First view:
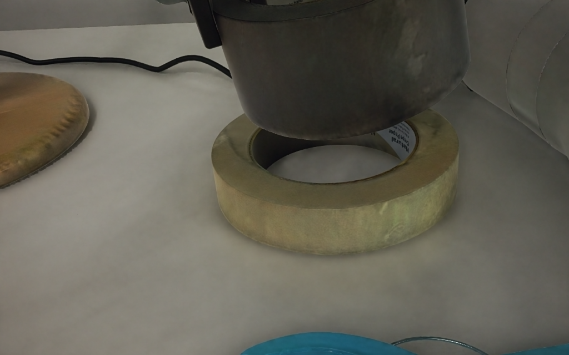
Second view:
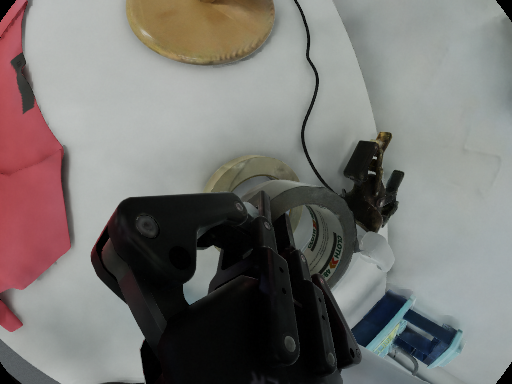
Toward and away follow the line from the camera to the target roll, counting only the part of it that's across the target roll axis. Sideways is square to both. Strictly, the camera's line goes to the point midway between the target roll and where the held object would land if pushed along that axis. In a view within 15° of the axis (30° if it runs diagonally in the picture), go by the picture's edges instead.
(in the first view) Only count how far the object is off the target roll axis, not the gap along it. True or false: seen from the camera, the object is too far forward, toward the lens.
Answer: True

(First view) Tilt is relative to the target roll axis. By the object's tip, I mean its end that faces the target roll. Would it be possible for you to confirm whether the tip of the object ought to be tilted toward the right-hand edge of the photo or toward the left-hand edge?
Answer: It ought to be tilted toward the left-hand edge.

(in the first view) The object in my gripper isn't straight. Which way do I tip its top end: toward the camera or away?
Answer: Away from the camera.

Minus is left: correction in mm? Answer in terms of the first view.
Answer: -11 mm

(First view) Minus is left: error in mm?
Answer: 11 mm
